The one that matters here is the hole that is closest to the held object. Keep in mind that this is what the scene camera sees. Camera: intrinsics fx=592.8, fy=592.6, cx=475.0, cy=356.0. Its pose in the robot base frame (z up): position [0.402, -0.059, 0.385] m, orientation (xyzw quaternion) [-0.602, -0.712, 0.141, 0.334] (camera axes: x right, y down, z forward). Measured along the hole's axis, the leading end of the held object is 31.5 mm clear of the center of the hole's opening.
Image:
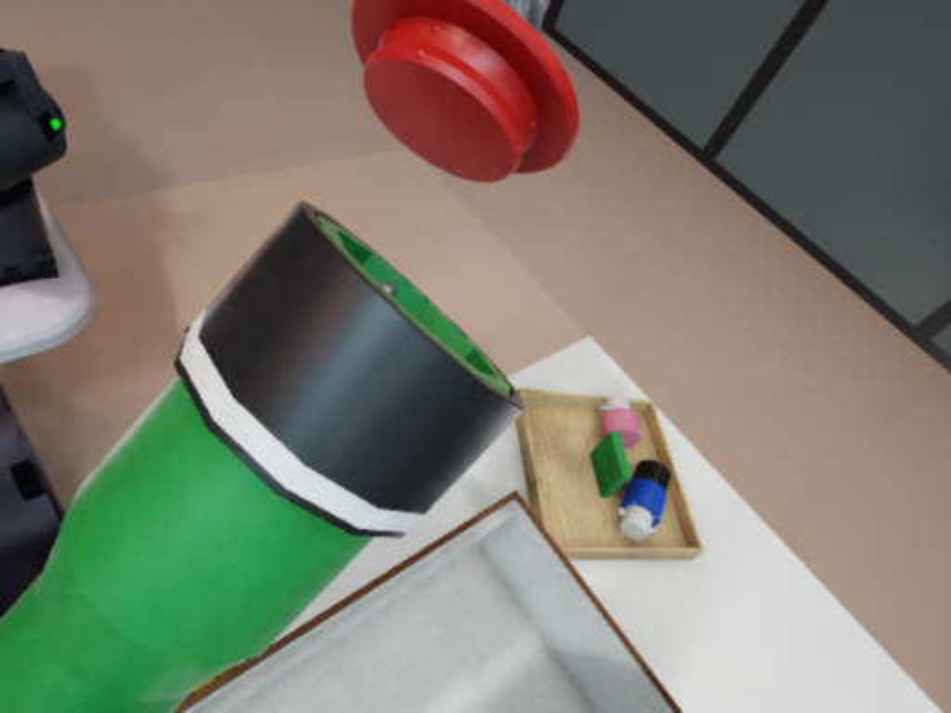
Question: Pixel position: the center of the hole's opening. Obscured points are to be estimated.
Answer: [420, 305]
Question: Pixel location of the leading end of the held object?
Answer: [438, 126]
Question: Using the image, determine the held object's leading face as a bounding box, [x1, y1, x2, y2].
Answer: [360, 54, 519, 184]
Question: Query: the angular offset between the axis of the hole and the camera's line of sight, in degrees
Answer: 85
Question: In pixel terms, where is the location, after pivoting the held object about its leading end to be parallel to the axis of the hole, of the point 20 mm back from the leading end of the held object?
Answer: [498, 59]
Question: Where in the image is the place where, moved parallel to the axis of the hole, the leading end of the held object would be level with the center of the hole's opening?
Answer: [347, 228]
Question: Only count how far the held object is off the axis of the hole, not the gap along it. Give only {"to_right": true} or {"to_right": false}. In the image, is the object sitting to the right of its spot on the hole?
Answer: {"to_right": false}
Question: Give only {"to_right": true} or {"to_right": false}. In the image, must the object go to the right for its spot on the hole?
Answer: {"to_right": true}
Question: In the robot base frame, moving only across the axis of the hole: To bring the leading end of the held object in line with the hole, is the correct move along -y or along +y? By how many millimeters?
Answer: 19.0 mm +y
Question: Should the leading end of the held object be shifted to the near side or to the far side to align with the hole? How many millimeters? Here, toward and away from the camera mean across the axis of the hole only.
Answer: Unclear from this view: probably between 31.0 mm to the near side and 18.0 mm to the near side. I'd look again from closer, or from another side.
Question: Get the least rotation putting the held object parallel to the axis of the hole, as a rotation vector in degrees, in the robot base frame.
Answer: [-2, 17, -13]
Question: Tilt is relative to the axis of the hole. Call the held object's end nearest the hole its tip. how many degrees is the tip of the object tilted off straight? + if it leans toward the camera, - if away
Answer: +19°
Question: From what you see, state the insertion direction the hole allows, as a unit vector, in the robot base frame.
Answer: [0.53, -0.46, -0.71]
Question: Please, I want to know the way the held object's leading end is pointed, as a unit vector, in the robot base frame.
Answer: [0.80, -0.28, -0.53]
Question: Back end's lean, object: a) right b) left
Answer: b
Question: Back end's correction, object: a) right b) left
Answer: a
